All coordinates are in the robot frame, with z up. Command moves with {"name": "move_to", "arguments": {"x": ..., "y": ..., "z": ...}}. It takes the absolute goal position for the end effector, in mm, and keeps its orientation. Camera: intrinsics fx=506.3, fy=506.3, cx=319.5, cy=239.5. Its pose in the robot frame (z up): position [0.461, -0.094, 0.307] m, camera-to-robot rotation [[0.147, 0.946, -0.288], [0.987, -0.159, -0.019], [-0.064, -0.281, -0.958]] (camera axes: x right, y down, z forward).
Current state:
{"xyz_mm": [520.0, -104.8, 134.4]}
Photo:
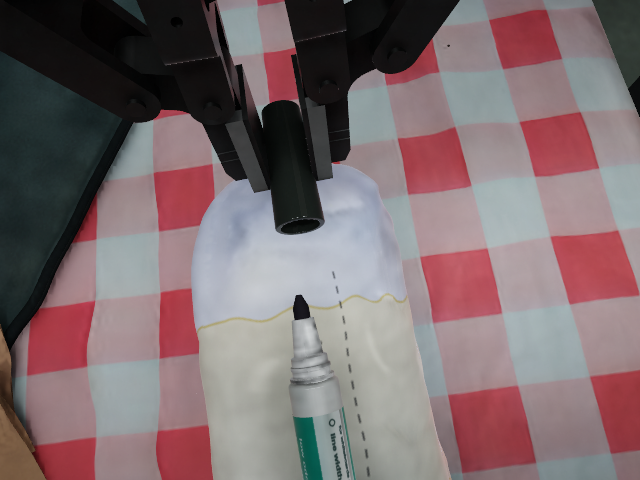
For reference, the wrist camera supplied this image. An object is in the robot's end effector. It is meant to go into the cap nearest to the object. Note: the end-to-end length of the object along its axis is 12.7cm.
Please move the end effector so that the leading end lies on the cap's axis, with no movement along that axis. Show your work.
Now at [520.0, -104.8, 134.4]
Move by [-0.1, 4.2, 0.1]
x: 520.0 - 0.1 = 519.9
y: -104.8 + 4.2 = -100.6
z: 134.4 + 0.1 = 134.5
Answer: {"name": "move_to", "arguments": {"x": 519.9, "y": -100.6, "z": 134.5}}
